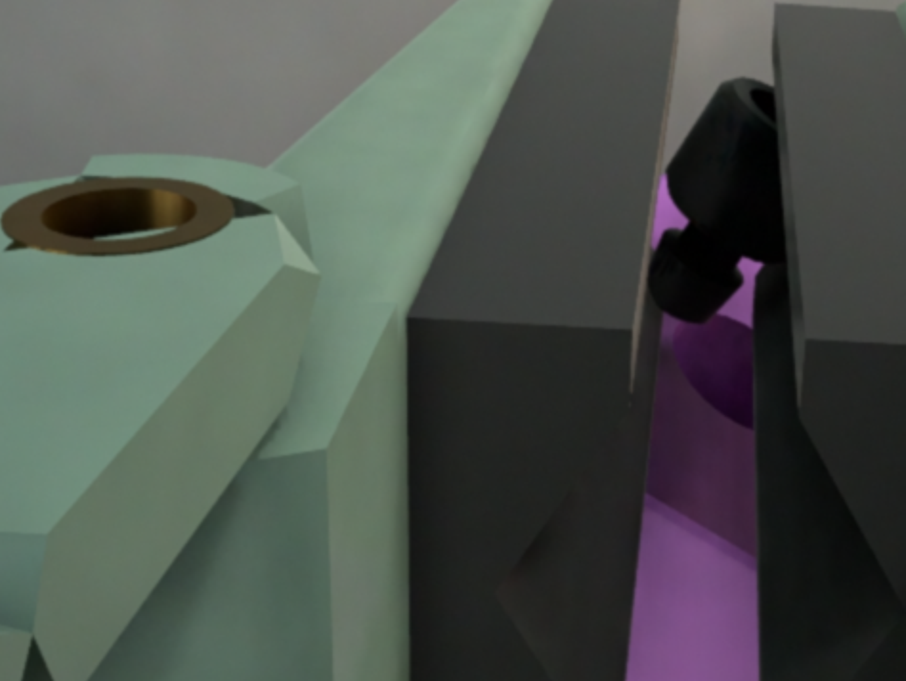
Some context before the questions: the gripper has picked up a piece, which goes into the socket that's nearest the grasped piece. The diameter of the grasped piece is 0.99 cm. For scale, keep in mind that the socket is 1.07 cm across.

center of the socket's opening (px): (742, 372)
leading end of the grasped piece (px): (672, 303)
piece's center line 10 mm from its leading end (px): (757, 176)
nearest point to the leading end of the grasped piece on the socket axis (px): (769, 339)
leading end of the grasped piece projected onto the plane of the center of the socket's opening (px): (646, 338)
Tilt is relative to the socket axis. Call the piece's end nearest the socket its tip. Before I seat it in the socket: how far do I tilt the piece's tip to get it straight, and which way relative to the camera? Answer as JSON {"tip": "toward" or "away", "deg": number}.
{"tip": "away", "deg": 9.2}
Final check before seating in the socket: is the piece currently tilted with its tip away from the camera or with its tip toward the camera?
It is tilted with its tip 9.2° toward the camera.
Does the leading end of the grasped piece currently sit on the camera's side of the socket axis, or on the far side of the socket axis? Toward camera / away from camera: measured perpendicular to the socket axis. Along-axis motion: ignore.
camera's side
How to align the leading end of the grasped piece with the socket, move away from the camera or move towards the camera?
away
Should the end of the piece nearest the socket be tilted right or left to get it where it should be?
left
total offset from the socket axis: 7.4 mm
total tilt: 9.9°
